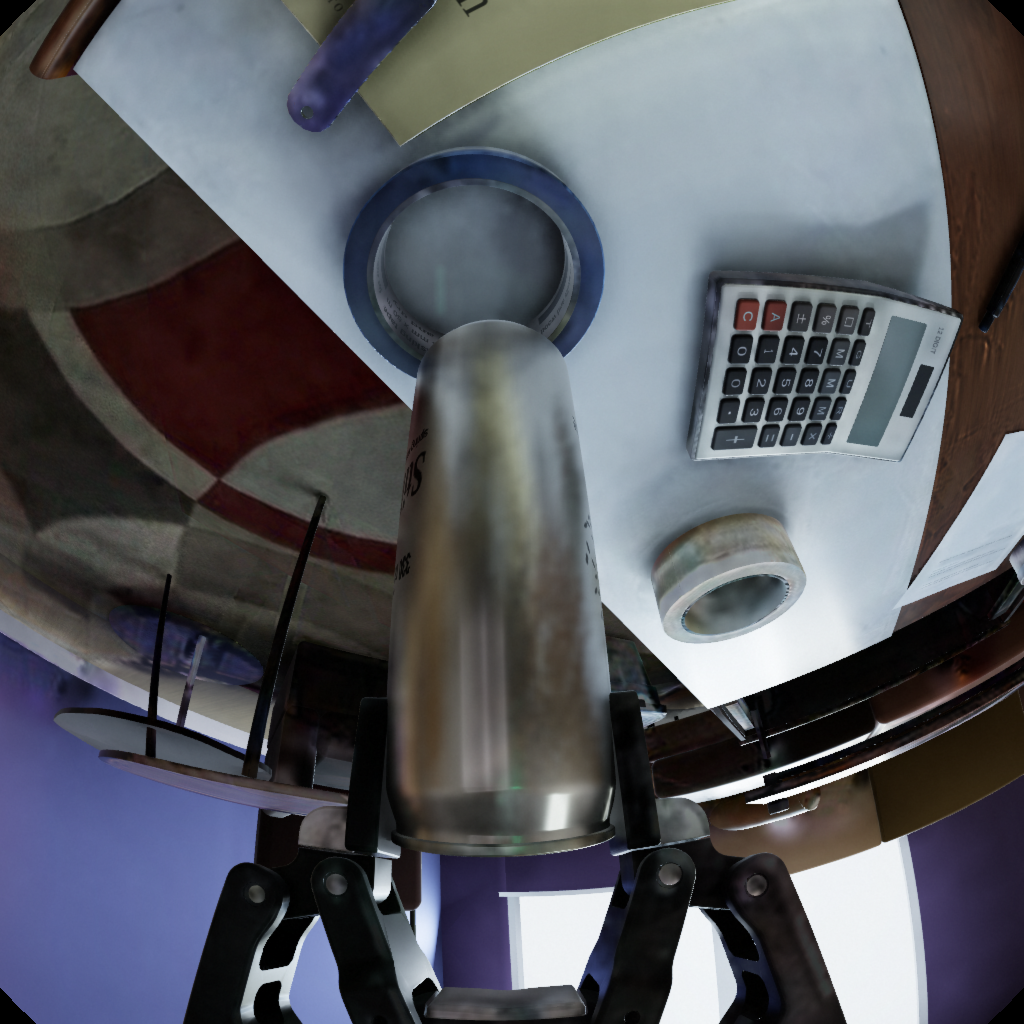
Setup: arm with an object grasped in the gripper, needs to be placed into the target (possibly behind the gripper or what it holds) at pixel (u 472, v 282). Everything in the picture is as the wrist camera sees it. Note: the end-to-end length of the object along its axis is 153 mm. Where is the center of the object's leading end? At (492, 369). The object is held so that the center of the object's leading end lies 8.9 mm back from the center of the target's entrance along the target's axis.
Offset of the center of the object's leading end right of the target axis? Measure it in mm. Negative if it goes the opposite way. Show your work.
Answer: Leading end at (492, 369), target at (472, 282)
Gap along the axis ≈ 8.9 mm
Pushed straight in, it lands at (492, 358)
Its miss has a component of 20.4 px right
Scale that way ≈ 2.69 px/mm
Offset = 20.4 / 2.69 = 7.6 mm
Final answer: 7.6
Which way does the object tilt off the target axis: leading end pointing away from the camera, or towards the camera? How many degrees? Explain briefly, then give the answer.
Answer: If it were straight, the object would be seen about 32° from end-on
It's seen about 41° from end-on
Its tail end leans 41 - 32 = 9° away from the camera, so its leading end points towards the camera
Final answer: towards, 9°
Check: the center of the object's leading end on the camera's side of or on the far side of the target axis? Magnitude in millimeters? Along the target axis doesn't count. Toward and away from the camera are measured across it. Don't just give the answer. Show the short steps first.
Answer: Leading end at (492, 369), target at (472, 282)
Gap along the axis ≈ 8.9 mm
Pushed straight in, it lands at (492, 358)
Its miss has a component of 75.4 px away from the camera
Scale that way ≈ 2.36 px/mm
Offset = 75.4 / 2.36 = 31.9 mm
Final answer: far side, 31.9 mm
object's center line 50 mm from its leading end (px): (494, 477)
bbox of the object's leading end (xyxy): [428, 317, 557, 413]
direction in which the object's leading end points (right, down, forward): [-0.03, -0.85, 0.53]
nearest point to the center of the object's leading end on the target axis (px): (472, 292)
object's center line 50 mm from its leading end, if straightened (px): (495, 458)
